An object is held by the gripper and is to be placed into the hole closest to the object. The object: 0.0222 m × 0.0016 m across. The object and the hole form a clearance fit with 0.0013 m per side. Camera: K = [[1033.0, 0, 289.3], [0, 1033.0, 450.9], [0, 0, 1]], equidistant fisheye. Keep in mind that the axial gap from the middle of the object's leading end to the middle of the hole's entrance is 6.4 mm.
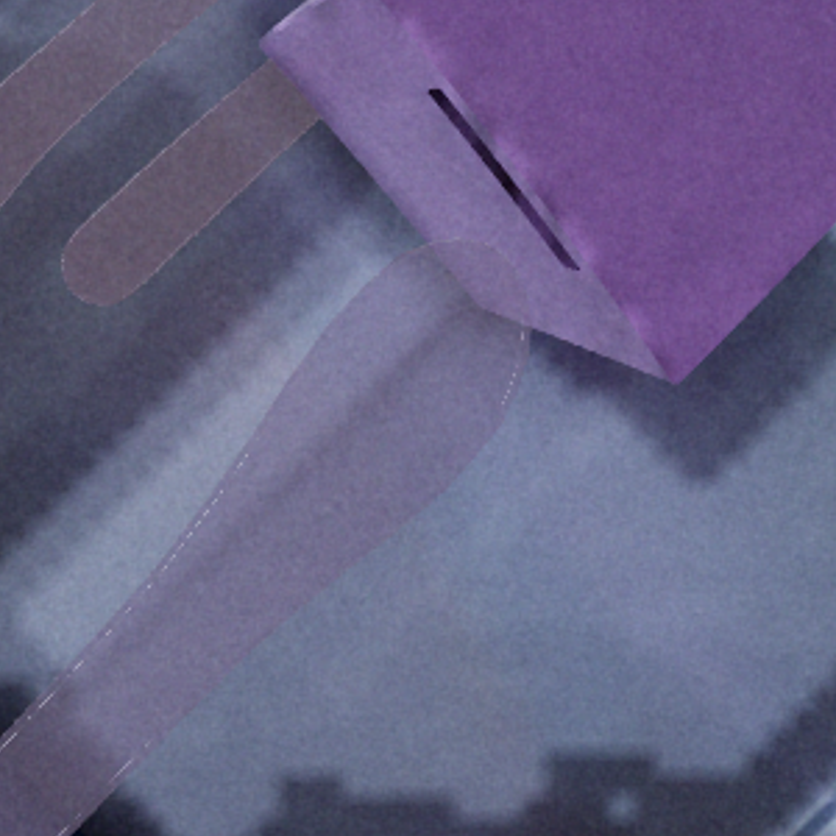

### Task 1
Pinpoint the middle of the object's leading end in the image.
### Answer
(516, 274)
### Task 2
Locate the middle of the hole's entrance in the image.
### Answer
(505, 180)
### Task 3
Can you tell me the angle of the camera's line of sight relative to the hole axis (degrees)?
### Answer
73 degrees
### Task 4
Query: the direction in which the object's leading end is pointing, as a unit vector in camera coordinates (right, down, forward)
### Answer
[0.66, -0.70, 0.27]
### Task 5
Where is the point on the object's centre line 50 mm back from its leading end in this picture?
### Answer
(173, 643)
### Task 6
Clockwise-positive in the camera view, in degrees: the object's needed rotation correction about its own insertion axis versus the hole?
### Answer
-12°
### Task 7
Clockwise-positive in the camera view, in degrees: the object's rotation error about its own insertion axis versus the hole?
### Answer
12°
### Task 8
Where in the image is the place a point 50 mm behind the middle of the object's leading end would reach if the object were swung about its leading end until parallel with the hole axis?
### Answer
(156, 605)
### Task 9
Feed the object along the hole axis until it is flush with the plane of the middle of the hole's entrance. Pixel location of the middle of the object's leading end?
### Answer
(559, 233)
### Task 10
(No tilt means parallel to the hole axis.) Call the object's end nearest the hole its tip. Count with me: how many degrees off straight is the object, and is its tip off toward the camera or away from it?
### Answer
18 degrees, away from the camera.
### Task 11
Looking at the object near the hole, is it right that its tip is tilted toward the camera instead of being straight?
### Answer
No
